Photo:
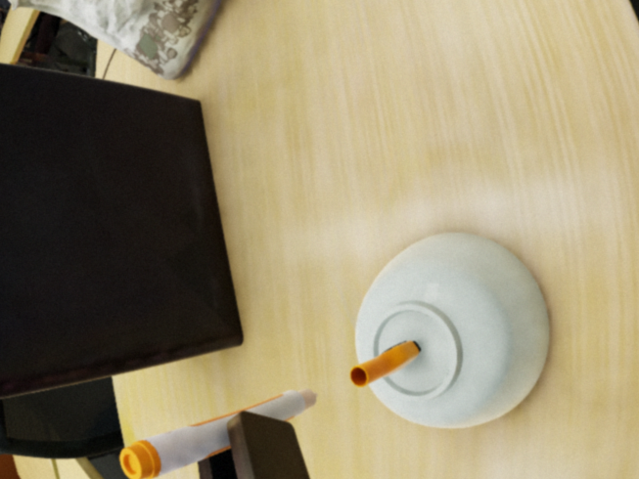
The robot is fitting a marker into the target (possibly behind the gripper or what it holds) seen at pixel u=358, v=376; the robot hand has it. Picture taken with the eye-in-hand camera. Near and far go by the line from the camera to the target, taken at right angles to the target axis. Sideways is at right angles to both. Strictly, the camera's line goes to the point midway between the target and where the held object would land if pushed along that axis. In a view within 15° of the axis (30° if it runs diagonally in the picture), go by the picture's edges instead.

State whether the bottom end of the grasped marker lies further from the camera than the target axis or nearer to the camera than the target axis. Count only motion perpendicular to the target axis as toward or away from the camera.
further

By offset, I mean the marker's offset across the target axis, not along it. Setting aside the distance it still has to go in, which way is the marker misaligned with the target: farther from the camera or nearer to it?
Farther

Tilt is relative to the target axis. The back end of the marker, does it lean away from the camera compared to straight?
No

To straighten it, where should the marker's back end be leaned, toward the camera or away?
It should be leaned away from the camera.
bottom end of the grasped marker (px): (316, 394)
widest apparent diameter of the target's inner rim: 19 px
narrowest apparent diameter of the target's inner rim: 15 px
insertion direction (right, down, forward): [0.70, -0.05, 0.72]
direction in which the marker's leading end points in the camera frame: [0.53, 0.06, 0.85]
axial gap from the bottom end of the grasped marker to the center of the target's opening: 27.4 mm
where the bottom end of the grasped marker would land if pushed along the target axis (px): (355, 377)
